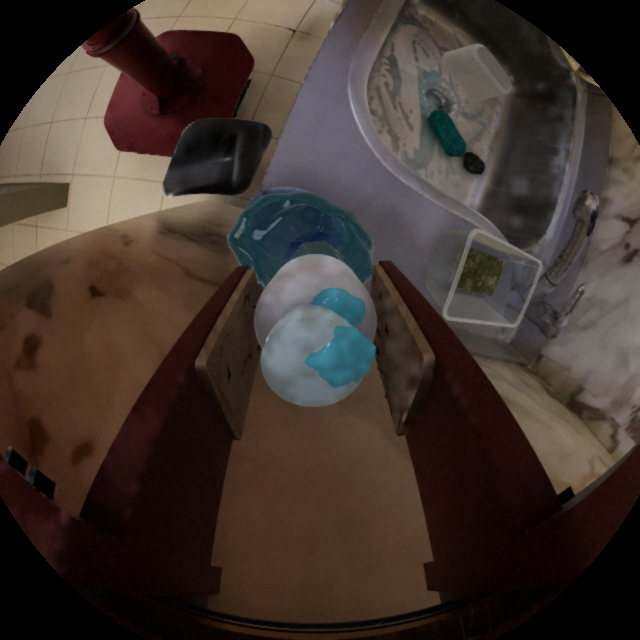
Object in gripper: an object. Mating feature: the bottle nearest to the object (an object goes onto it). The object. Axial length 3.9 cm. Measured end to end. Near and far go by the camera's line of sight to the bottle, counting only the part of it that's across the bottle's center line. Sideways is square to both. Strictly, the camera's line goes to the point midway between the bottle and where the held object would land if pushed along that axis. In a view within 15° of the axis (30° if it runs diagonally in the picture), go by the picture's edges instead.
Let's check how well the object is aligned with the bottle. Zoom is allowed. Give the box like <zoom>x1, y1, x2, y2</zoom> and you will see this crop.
<zoom>230, 220, 460, 450</zoom>
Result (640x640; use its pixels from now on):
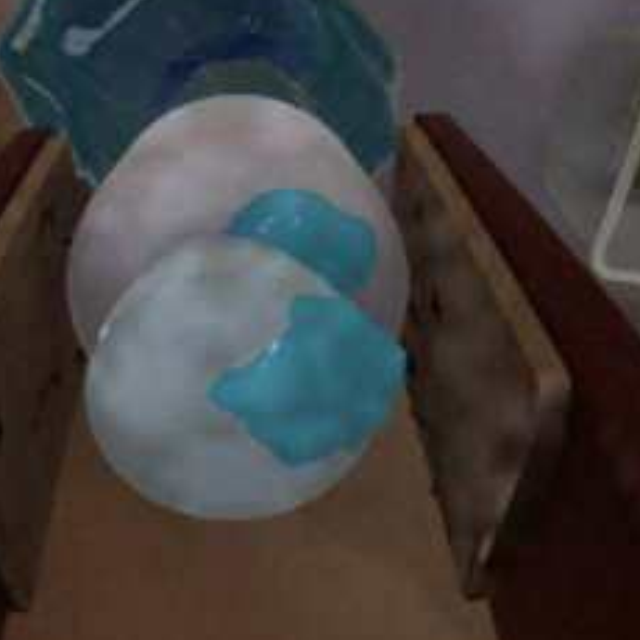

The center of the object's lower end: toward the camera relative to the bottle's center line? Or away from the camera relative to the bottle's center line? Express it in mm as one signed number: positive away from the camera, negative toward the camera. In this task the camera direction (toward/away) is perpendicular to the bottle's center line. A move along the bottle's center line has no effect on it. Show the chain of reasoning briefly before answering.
Leading end at [237, 229], bottle at [263, 172]
Gap along the axis ≈ 17.6 mm
Pushed straight on, it lands at [215, 174]
Its miss has a component of 19.6 px toward the camera
Scale that way ≈ 6.63 px/mm
Offset = 19.6 / 6.63 = 3.0 mm
Final answer: -3.0

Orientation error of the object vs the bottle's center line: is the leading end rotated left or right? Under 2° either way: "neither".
Right

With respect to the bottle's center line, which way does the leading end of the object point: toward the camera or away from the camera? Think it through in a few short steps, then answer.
Leading end at [237, 229]
30 mm back along its center line: [237, 347]
If it were straight, that would be at [305, 391]
The difference has a component of 63.3 px toward the camera
At about 10.12 px/mm, that's 63.3 / 10.12 = 6.3 mm
Its tail end leans asin(6.3 / 30) = 12° that way, so its leading end points away from the camera
Final answer: Away
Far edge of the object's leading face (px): [291, 339]
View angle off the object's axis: 17°
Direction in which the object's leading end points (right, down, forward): [-0.02, -0.36, 0.93]
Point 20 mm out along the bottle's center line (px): [300, 234]
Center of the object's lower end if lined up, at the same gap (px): [294, 225]
